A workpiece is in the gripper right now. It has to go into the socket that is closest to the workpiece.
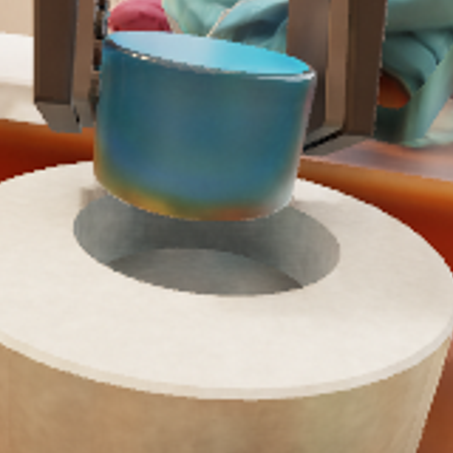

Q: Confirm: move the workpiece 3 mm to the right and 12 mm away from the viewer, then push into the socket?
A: No. That move goes the wrong way. Swing the workpiece's tail end 3° away from the viewer, pivoting on its lower end. Shift the workpiece 3 mm to the right and 12 mm toward the viewer. Then push it straight in.
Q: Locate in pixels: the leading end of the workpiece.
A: x=195, y=178
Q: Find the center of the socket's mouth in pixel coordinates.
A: x=210, y=228
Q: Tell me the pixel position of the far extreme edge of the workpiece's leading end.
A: x=199, y=148
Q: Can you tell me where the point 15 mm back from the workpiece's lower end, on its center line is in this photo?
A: x=206, y=87
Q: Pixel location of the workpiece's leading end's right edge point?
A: x=291, y=192
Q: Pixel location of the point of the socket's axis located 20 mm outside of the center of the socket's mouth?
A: x=226, y=89
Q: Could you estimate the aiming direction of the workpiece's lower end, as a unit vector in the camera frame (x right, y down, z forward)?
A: [-0.16, 0.90, 0.40]
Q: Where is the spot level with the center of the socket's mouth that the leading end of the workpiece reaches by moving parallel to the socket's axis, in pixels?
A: x=193, y=197
